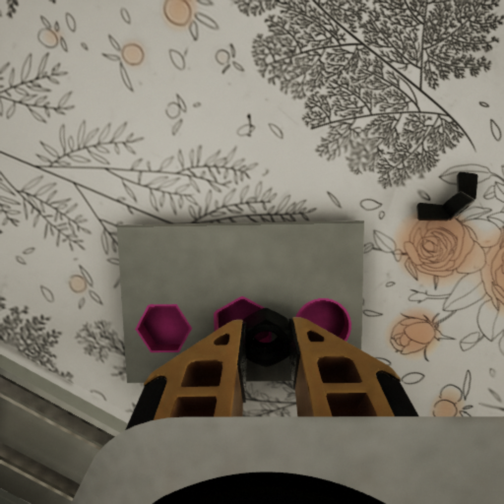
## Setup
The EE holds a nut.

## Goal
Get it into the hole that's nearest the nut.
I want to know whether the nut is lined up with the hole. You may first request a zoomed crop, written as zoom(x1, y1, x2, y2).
zoom(170, 240, 350, 420)
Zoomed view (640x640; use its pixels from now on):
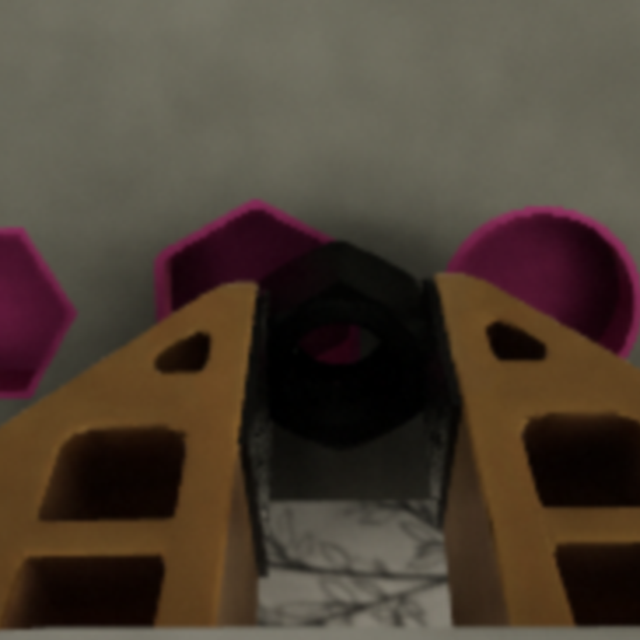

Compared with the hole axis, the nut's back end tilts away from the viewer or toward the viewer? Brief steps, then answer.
Leading end at [337, 318]
10 mm back along its center line: [340, 370]
If it were straight, that would be at [341, 352]
The difference has a component of 18.3 px away from the viewer
At about 9.58 px/mm, that's 18.3 / 9.58 = 1.9 mm
Its back end leans asin(1.9 / 10) = 11° that way, so its leading end points toward the viewer
=> away

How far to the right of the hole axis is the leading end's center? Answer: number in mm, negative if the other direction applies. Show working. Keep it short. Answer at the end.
Leading end at [337, 318], hole at [257, 310]
Gap along the axis ≈ 3.3 mm
Pushed straight in, it lands at [336, 307]
Its miss has a component of 79.2 px to the right
Scale that way ≈ 8.93 px/mm
Offset = 79.2 / 8.93 = 8.9 mm
=> +8.9

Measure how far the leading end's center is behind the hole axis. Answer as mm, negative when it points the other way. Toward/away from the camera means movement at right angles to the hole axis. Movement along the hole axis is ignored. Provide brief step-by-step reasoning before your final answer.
Leading end at [337, 318], hole at [257, 310]
Gap along the axis ≈ 3.3 mm
Pushed straight in, it lands at [336, 307]
Its miss has a component of 3.4 px toward the viewer
Scale that way ≈ 8.65 px/mm
Offset = 3.4 / 8.65 = 0.4 mm
=> -0.4
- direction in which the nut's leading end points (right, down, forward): [0.01, -0.30, 0.95]
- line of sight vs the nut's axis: 31°
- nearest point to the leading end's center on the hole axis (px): [256, 320]
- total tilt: 11°
